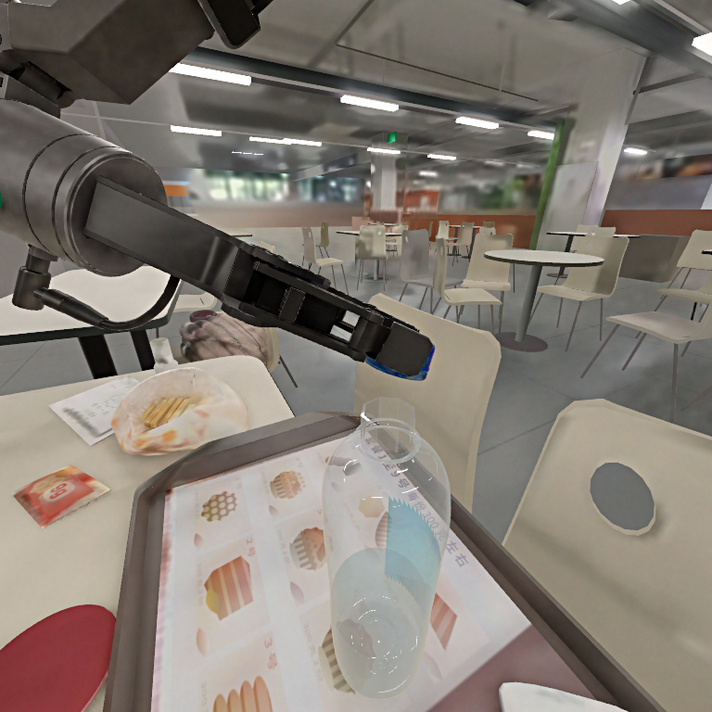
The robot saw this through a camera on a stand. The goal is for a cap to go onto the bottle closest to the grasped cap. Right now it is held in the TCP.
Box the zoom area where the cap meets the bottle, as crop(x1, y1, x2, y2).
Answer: crop(330, 340, 450, 460)
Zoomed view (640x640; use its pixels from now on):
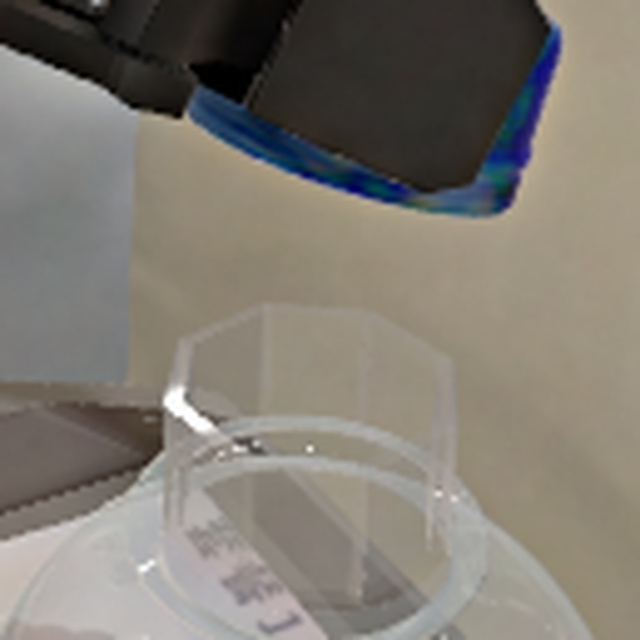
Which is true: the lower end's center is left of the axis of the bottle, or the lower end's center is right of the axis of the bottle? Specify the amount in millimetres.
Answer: 1.8 mm right
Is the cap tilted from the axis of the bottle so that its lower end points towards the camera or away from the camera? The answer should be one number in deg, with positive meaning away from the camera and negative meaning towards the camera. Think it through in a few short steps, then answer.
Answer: If it were straight, the cap would be seen about 63° from end-on
It's seen about 78° from end-on
Its top leans 78 - 63 = 15° away from the camera, so its lower end points towards the camera
Final answer: -15
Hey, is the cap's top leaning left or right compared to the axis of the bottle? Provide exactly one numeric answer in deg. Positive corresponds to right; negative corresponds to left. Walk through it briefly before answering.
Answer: Lower end at [344, 152]
10 mm back along its center line: [377, 49]
If it were straight, that would be at [350, 52]
The difference has a component of 27.6 px right
At about 11.23 px/mm, that's 27.6 / 11.23 = 2.5 mm
Its top leans asin(2.5 / 10) = 14° that way, so its lower end points left
Final answer: 14
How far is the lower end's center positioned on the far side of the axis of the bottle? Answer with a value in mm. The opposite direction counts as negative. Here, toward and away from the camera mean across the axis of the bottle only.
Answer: 16.8
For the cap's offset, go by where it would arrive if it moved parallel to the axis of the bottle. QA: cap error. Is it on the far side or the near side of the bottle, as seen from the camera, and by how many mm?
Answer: Far side, 16.8 mm
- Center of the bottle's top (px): [312, 381]
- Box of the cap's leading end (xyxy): [180, 94, 510, 219]
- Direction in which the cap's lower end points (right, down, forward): [-0.27, 0.94, 0.20]
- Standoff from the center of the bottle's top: 13.8 mm
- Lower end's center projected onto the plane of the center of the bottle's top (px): [337, 281]
